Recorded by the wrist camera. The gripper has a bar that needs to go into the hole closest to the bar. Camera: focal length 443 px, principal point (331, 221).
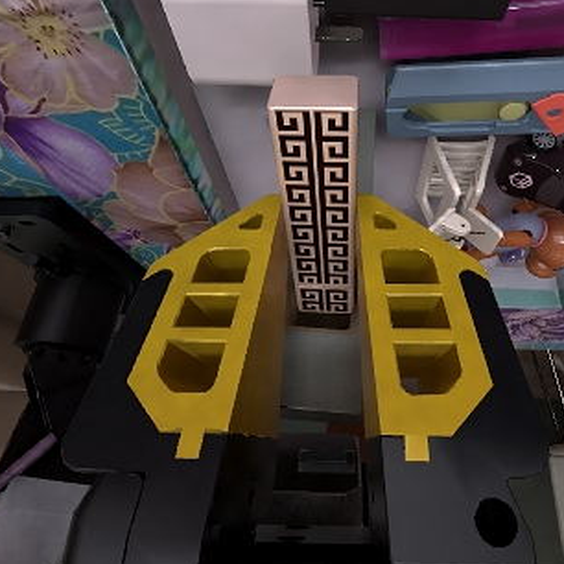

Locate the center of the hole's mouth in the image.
(320, 306)
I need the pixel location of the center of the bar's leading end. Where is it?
(326, 298)
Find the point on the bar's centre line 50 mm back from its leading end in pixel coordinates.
(319, 193)
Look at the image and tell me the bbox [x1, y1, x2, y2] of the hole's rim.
[287, 283, 352, 330]
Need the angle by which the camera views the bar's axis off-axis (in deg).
31.6 deg
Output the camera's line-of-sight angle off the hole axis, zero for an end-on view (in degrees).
18.3 deg
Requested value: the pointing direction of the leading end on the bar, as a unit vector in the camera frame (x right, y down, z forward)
[0.02, 0.66, 0.75]
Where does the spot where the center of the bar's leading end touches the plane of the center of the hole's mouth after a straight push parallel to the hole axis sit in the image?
(326, 301)
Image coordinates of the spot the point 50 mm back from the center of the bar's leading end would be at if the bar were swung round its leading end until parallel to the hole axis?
(319, 229)
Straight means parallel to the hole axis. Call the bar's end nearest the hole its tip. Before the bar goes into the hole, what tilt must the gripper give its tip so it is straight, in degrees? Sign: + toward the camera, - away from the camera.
-12.3°
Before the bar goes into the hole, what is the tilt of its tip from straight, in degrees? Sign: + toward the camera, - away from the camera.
+12.3°
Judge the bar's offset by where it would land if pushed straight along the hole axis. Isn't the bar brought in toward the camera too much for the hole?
No
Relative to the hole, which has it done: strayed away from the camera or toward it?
away
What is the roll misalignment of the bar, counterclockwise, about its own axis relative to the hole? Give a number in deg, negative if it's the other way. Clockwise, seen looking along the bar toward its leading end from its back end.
1.6
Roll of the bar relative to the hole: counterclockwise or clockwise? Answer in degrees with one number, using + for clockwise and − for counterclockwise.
-1.6
